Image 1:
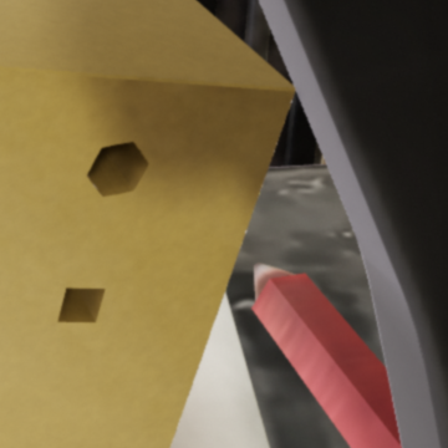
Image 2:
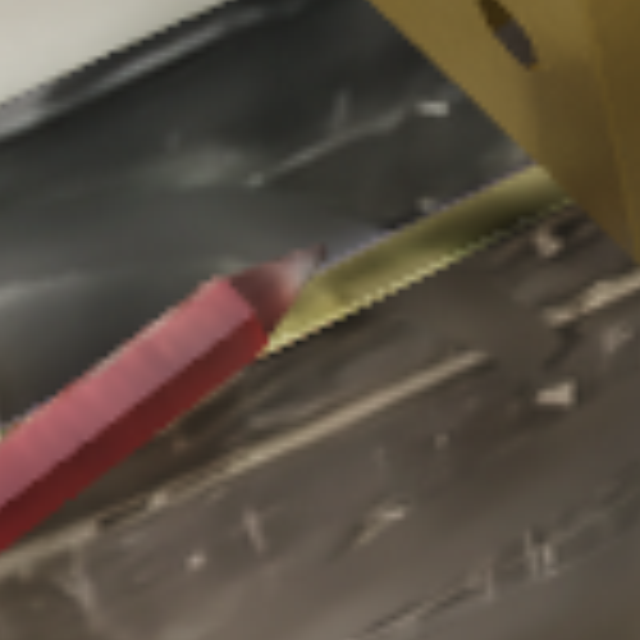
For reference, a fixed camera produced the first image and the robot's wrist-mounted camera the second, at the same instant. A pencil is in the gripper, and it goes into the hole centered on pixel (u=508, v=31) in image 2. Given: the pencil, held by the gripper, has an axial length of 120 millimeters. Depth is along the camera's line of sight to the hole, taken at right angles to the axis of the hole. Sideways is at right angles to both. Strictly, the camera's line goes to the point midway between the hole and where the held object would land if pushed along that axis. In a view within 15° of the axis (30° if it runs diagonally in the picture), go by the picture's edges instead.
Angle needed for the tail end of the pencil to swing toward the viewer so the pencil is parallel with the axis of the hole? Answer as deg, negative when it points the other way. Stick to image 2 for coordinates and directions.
-9
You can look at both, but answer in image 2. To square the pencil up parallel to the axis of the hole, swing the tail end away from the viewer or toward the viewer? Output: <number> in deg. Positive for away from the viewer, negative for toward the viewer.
9
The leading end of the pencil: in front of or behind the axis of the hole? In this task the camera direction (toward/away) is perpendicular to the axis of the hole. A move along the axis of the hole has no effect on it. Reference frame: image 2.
behind
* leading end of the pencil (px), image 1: [257, 265]
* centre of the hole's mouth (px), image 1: [118, 169]
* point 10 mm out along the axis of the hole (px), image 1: [142, 204]
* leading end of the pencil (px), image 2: [328, 245]
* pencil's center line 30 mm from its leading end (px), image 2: [63, 447]
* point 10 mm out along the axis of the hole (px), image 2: [418, 98]
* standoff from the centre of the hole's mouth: 22.8 mm
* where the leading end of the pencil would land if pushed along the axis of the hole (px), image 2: [523, 99]
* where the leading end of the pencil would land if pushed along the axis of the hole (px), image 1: [188, 179]
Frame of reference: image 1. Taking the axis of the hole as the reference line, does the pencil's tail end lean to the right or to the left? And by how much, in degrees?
left, 1 deg
